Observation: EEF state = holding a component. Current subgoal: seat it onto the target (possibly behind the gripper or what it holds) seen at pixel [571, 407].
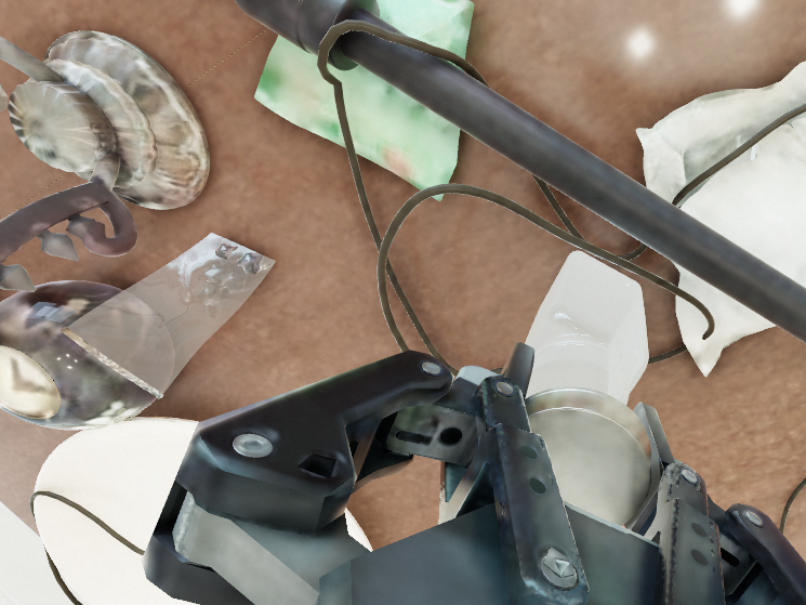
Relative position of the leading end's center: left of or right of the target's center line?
Right
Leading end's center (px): (572, 453)
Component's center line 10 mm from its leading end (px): (570, 476)
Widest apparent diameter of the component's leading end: 155 px
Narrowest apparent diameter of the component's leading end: 129 px
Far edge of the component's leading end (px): (564, 515)

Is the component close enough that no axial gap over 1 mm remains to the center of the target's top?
No
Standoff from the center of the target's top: 24 mm
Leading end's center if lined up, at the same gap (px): (564, 452)
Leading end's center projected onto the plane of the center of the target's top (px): (577, 408)
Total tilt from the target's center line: 2°
